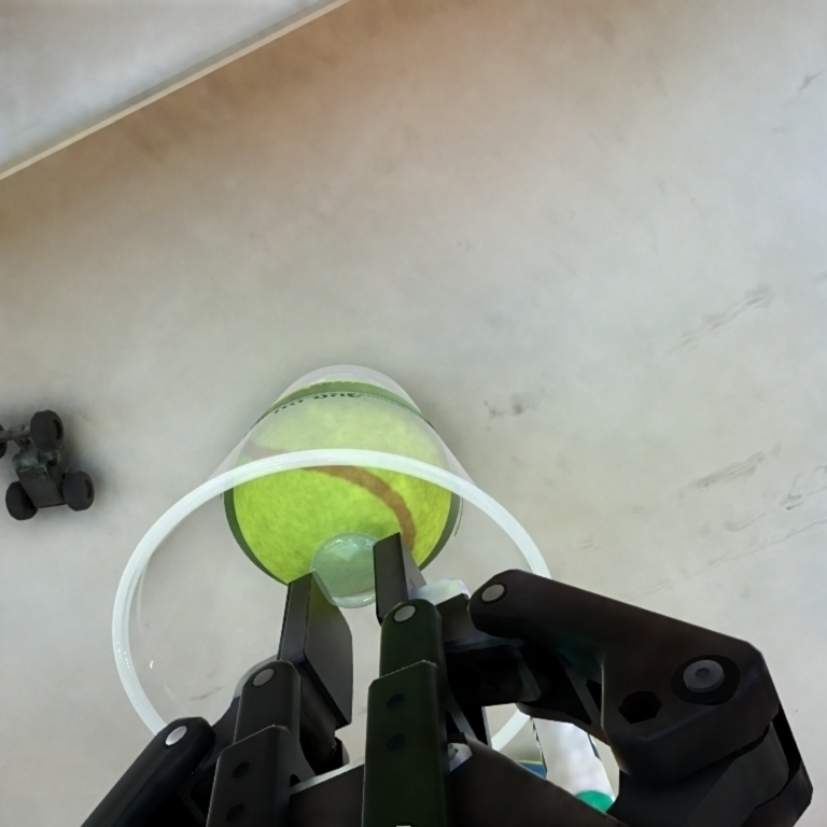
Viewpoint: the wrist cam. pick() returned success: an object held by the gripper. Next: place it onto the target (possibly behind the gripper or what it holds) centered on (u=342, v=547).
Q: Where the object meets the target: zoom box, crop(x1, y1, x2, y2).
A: crop(270, 470, 420, 620)
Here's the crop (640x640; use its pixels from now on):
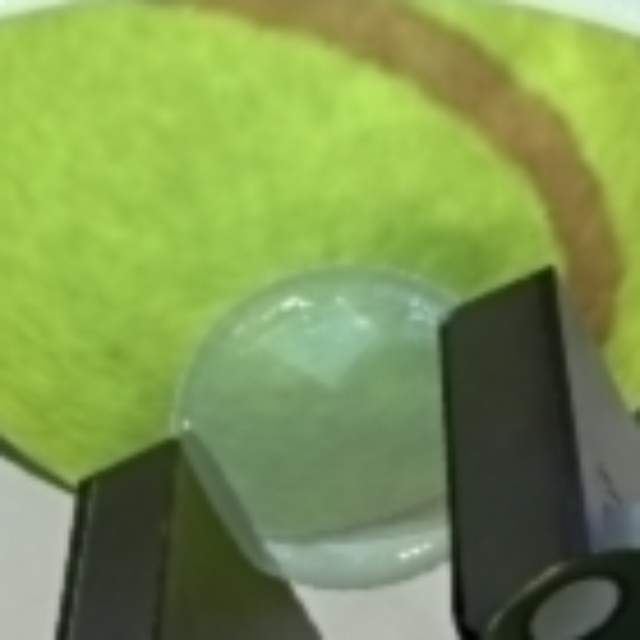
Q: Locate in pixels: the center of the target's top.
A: [307, 329]
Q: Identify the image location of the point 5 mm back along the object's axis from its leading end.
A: [348, 444]
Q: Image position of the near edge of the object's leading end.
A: [352, 253]
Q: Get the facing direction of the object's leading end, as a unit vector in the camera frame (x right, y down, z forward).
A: [-0.07, -0.28, 0.96]
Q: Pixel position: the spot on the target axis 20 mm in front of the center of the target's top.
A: [302, 526]
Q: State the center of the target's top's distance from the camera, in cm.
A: 20.7 cm
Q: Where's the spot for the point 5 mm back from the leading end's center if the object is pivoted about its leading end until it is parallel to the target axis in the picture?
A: [349, 453]
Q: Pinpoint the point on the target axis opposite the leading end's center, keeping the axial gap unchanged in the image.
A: [306, 381]
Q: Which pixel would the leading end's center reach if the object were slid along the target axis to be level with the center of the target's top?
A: [349, 353]
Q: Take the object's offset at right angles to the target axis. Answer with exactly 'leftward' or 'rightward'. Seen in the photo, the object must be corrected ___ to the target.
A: leftward
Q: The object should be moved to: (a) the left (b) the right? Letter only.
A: a
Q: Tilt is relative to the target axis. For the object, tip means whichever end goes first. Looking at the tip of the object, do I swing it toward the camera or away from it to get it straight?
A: Toward
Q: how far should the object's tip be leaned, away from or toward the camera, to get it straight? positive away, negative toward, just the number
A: -7°
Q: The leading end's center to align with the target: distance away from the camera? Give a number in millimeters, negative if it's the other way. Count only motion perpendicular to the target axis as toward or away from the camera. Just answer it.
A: -1.7
